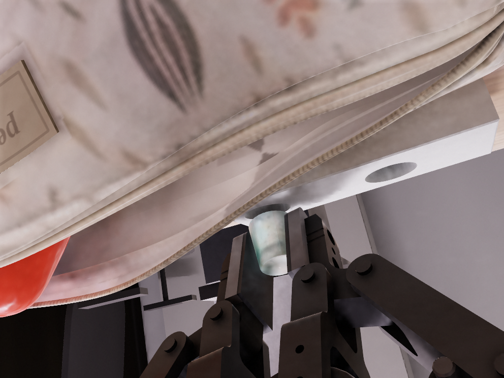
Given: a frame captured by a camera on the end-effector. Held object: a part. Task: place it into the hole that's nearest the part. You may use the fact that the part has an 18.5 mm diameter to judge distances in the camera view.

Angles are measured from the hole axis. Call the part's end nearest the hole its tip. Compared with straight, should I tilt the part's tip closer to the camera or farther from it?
Closer to the camera.
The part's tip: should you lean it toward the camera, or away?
toward
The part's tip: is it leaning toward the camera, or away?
away
